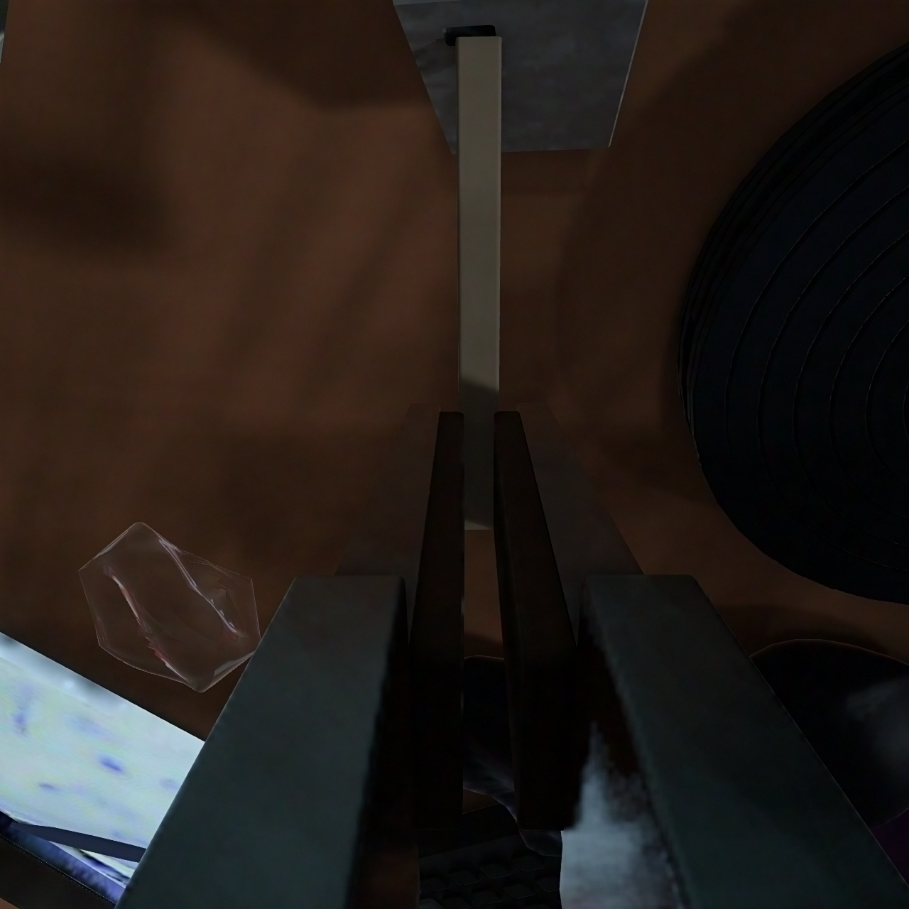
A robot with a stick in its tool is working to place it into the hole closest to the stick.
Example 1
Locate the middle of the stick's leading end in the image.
[478, 42]

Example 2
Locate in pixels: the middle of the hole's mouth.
[469, 35]

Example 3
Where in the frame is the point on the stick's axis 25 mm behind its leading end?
[478, 277]

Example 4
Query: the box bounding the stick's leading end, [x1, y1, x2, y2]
[455, 36, 502, 47]

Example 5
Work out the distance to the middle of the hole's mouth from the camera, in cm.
8.4 cm

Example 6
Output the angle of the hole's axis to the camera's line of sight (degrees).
62

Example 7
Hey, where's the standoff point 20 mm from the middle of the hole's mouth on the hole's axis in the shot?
[467, 223]

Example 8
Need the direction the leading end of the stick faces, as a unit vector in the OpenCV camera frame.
[-0.01, -0.97, -0.24]

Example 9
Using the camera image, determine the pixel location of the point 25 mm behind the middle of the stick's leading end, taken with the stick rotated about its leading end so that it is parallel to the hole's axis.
[475, 274]

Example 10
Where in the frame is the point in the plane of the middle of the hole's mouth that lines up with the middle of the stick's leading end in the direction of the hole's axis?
[478, 36]

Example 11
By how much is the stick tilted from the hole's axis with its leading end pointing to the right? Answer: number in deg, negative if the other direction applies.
-1

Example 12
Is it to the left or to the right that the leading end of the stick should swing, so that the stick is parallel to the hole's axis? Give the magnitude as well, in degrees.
1° right

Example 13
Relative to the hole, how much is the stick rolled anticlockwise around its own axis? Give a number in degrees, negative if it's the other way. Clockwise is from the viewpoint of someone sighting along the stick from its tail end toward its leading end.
-8

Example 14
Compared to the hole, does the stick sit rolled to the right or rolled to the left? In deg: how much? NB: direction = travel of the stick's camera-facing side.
8° right

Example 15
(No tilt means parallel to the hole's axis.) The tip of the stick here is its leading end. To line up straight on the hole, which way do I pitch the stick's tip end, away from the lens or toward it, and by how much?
Away from the lens, 8°

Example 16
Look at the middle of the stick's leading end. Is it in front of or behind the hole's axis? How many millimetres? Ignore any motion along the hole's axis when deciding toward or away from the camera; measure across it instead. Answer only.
0 mm
